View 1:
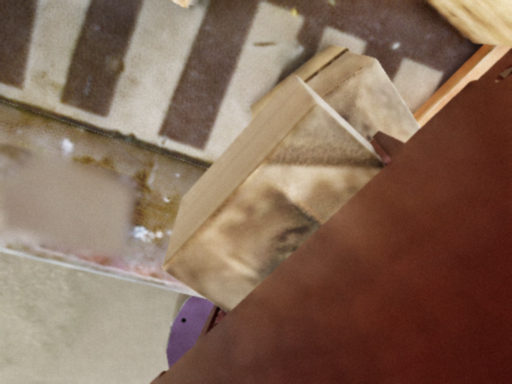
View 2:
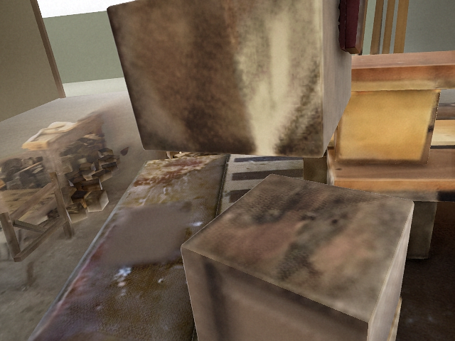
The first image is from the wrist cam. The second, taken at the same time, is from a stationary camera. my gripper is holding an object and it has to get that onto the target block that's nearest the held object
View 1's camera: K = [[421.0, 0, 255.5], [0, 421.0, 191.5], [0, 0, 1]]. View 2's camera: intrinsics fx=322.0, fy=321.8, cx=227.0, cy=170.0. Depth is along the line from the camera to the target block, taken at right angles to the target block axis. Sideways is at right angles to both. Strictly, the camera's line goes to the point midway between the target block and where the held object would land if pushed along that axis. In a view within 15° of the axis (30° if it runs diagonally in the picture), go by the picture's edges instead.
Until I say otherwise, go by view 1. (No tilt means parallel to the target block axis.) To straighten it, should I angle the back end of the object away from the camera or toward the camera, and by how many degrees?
Toward the camera, 2.0 degrees
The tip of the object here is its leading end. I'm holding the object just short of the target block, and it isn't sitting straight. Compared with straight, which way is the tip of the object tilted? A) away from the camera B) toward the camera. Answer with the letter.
B
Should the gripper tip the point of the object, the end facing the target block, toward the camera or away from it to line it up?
Away from it
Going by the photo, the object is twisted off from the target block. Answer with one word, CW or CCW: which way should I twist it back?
CW
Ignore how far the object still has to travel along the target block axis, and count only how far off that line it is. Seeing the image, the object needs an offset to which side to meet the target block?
The right
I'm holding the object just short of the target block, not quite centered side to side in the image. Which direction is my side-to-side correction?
Rightward.
